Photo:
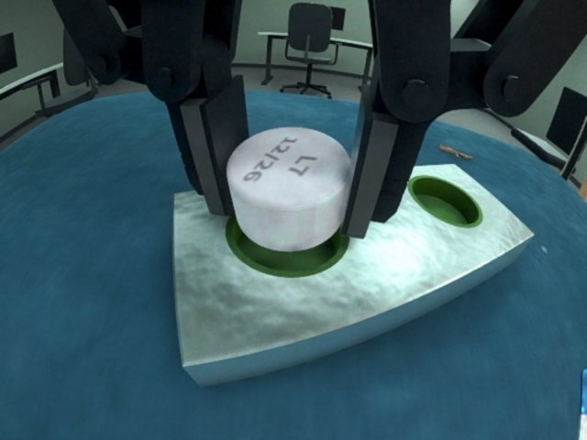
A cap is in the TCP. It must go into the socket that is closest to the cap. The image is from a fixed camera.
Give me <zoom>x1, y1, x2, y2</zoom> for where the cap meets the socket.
<zoom>210, 90, 400, 280</zoom>
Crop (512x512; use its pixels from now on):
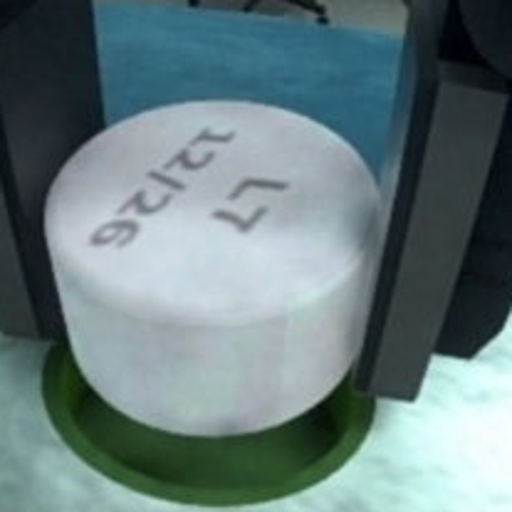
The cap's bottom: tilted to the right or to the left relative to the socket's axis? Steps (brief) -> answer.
Bottom at (215, 311)
10 mm back along its center line: (212, 245)
If it were straight, that would be at (222, 233)
The difference has a component of 9.2 px to the left
At about 10.0 px/mm, that's 9.2 / 10.0 = 0.9 mm
Its tail end leans asin(0.9 / 10) = 5° that way, so its bottom points to the right
Answer: right
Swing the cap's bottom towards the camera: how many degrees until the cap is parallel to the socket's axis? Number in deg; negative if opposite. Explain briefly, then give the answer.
If it were straight, the cap would be seen about 53° from end-on
It's seen about 41° from end-on
Its tail end leans 53 - 41 = 12° nearer to the camera, so its bottom points further from the camera
Answer: 12
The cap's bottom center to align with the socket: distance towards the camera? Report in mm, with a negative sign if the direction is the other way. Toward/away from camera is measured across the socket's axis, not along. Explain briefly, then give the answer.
Bottom at (215, 311), socket at (210, 371)
Gap along the axis ≈ 8.5 mm
Pushed straight in, it lands at (210, 369)
Its miss has a component of 2.2 px further from the camera
Scale that way ≈ 5.74 px/mm
Offset = 2.2 / 5.74 = 0.4 mm
Answer: 0.4
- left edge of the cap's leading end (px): (72, 307)
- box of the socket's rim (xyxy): [61, 284, 356, 488]
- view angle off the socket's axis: 48°
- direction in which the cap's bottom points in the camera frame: [0.02, 0.61, 0.79]
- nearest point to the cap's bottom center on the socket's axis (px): (215, 313)
